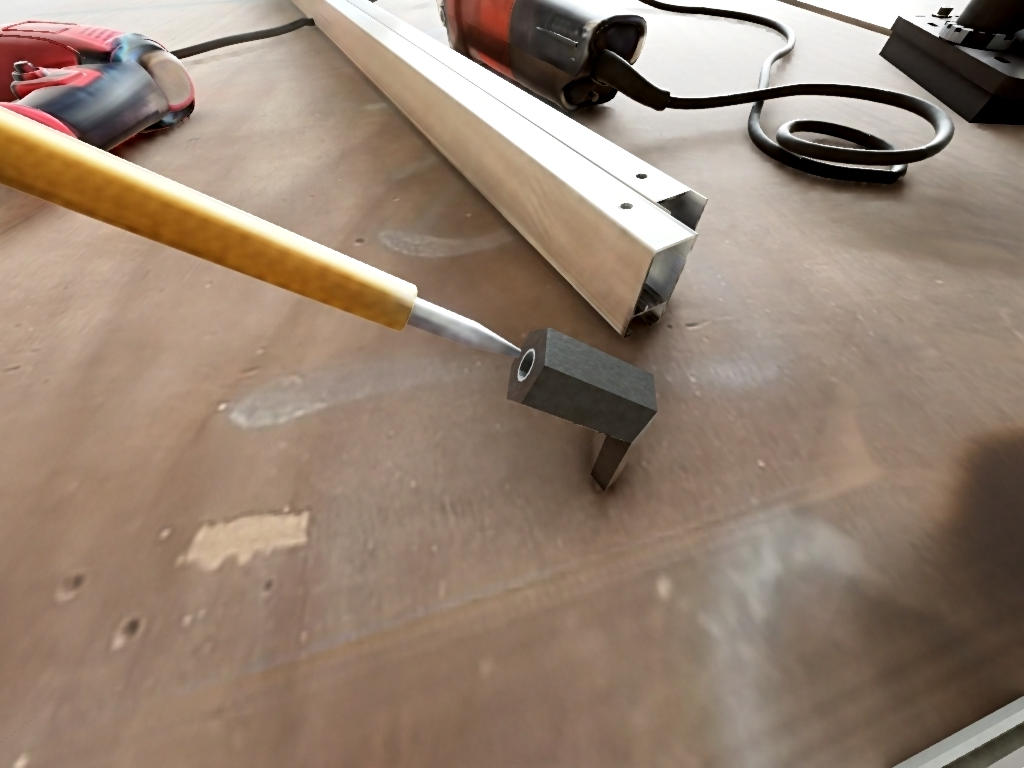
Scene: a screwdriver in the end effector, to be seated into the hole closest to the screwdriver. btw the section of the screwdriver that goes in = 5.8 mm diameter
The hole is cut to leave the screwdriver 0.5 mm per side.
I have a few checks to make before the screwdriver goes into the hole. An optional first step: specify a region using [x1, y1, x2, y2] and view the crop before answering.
[390, 230, 580, 420]
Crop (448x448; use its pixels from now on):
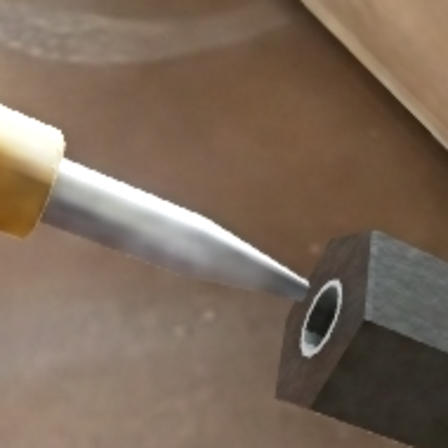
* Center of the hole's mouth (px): x=320, y=318
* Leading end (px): x=303, y=291
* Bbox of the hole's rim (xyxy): [303, 285, 338, 350]
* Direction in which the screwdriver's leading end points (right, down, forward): [0.86, 0.31, 0.41]
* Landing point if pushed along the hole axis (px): x=324, y=300
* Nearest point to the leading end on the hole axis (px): x=300, y=309
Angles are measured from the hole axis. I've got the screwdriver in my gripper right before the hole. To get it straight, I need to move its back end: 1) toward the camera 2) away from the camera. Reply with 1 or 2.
2
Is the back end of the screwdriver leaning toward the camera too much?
Yes
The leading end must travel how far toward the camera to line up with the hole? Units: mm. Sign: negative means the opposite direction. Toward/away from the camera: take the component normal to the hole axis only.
1
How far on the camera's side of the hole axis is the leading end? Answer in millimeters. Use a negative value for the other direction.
-1
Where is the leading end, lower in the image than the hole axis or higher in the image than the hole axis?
Higher
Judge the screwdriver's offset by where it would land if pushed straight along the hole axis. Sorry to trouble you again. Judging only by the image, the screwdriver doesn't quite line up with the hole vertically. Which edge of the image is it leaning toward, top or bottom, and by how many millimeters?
Top, 2 mm
